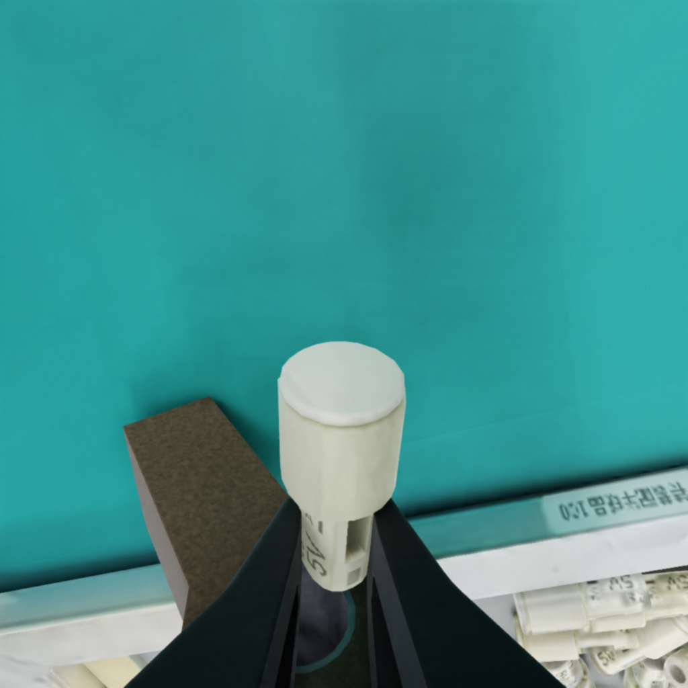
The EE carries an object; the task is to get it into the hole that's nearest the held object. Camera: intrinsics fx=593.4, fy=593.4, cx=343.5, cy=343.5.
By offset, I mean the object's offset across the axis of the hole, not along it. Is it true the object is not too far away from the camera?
Yes

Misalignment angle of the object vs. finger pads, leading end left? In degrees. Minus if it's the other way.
0
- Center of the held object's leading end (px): (333,559)
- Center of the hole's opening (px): (295,613)
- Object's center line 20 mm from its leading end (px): (337,487)
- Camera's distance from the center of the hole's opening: 14.0 cm
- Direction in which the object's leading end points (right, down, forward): [-0.04, 0.83, 0.56]
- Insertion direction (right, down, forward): [-0.03, 0.83, 0.56]
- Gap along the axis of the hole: 22 mm
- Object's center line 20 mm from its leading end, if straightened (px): (336,487)
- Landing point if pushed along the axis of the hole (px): (331,623)
